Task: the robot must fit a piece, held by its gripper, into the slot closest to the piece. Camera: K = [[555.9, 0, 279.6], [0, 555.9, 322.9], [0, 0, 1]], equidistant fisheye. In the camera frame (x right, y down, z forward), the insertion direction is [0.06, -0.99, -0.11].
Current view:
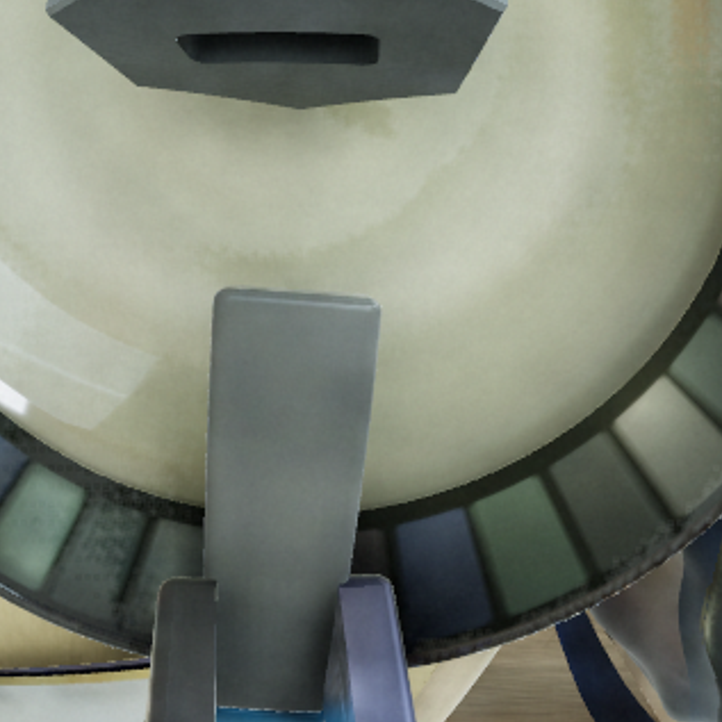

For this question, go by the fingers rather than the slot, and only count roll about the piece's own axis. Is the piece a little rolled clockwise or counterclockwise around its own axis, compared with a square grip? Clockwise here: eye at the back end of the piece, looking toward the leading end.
counterclockwise
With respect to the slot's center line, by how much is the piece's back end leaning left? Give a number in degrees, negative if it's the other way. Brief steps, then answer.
Leading end at [298, 290]
50 mm back along its center line: [269, 649]
If it were straight, that would be at [272, 662]
The difference has a component of 3.8 px left
At about 7.25 px/mm, that's 3.8 / 7.25 = 0.5 mm
Its back end leans asin(0.5 / 50) = 1° that way, so its leading end points right
Final answer: 1
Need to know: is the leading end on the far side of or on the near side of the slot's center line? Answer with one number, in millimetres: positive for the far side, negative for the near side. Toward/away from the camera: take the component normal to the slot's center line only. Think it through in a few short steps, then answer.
Leading end at [298, 290], slot at [279, 48]
Gap along the axis ≈ 23.6 mm
Pushed straight in, it lands at [310, 82]
Its miss has a component of 32.4 px to the far side
Scale that way ≈ 3.26 px/mm
Offset = 32.4 / 3.26 = 9.9 mm
Final answer: 9.9
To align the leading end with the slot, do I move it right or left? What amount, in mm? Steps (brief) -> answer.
Leading end at [298, 290], slot at [279, 48]
Gap along the axis ≈ 23.6 mm
Pushed straight in, it lands at [310, 82]
Its miss has a component of 32.9 px right
Scale that way ≈ 9.67 px/mm
Offset = 32.9 / 9.67 = 3.4 mm
Final answer: 3.4 mm left
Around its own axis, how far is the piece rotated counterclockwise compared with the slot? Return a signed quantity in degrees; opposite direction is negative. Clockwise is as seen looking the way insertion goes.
-7
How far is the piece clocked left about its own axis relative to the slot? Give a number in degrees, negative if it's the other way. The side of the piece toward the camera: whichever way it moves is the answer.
-7
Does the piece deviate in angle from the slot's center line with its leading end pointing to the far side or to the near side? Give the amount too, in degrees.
3° to the near side
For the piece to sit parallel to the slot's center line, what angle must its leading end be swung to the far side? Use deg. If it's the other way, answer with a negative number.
3
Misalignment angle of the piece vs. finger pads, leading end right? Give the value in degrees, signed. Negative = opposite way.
0
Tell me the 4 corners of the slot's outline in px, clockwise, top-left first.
[171, 35], [381, 35], [378, 66], [194, 63]
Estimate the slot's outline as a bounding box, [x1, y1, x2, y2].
[171, 35, 381, 66]
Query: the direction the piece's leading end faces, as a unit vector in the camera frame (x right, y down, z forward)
[0.07, -0.98, -0.16]
